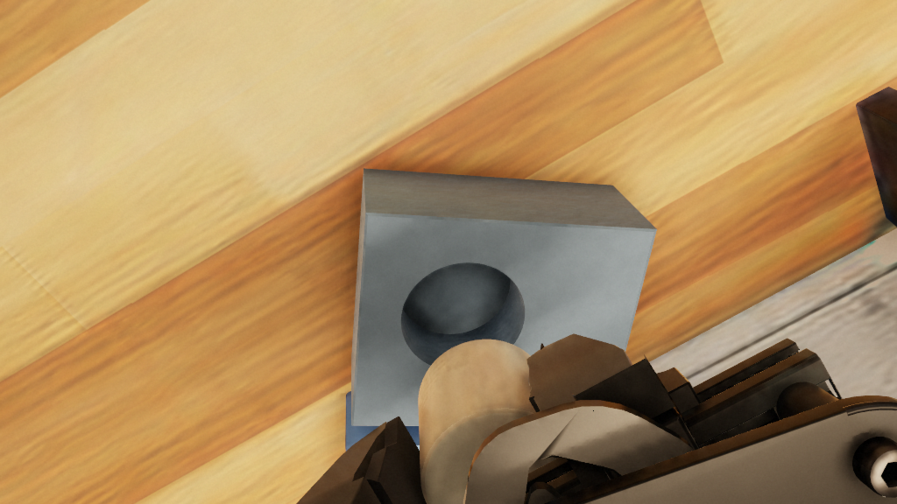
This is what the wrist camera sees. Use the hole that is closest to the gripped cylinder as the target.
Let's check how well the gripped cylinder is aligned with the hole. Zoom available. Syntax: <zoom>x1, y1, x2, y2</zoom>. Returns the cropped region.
<zoom>290, 200, 560, 470</zoom>
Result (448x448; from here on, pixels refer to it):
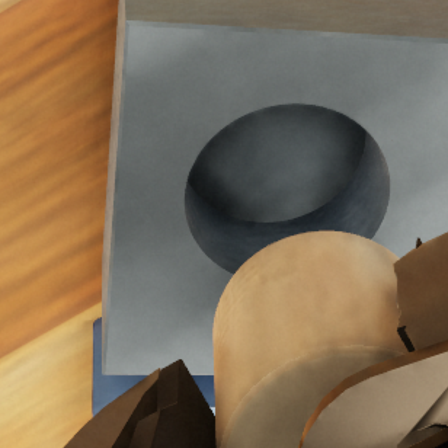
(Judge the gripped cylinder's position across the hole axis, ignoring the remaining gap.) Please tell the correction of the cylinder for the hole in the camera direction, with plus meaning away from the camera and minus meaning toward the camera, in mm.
-4.2 mm
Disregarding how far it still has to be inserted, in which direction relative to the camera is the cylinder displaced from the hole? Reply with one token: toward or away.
away
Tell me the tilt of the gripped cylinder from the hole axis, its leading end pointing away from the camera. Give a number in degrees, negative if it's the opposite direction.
9
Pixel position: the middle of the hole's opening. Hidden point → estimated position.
(288,197)
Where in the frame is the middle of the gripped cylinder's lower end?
(320,326)
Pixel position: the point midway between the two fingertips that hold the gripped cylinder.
(337,388)
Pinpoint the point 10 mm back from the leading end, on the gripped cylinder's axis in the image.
(329,365)
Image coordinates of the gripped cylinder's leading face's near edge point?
(294,231)
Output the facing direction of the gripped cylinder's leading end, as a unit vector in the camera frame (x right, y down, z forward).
[-0.06, -0.29, 0.95]
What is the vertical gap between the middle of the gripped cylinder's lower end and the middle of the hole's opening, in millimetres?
26.8 mm
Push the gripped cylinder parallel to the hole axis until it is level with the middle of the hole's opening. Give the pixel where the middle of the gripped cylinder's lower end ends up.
(291,220)
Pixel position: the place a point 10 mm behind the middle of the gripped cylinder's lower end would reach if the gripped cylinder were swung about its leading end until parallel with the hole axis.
(334,374)
